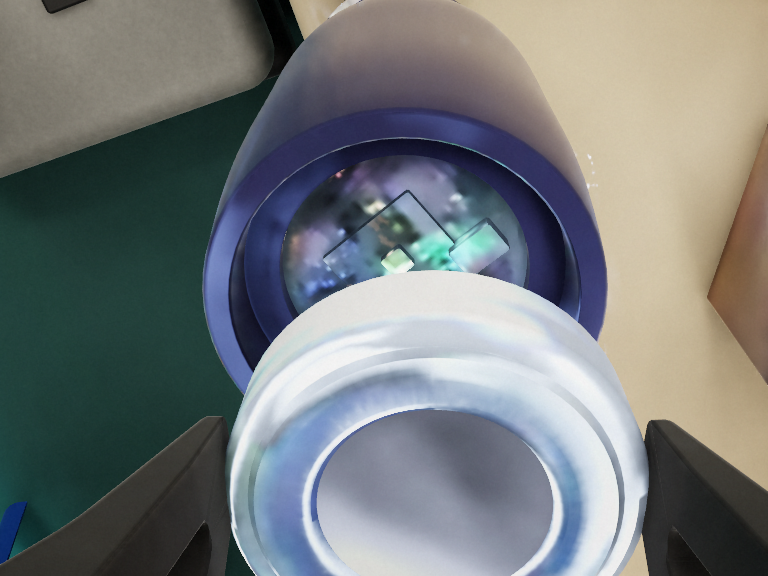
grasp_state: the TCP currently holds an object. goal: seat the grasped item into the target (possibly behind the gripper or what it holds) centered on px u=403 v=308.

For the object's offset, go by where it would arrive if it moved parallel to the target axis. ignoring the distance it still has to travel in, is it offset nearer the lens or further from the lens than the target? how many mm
further from the lens, 10 mm
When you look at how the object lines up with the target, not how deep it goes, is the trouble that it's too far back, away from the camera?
Yes
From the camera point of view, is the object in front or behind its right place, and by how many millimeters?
Behind, 10 mm
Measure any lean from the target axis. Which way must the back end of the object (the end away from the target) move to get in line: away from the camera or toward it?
Away from the camera
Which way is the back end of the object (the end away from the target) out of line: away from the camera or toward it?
Toward it
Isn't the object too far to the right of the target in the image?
Yes
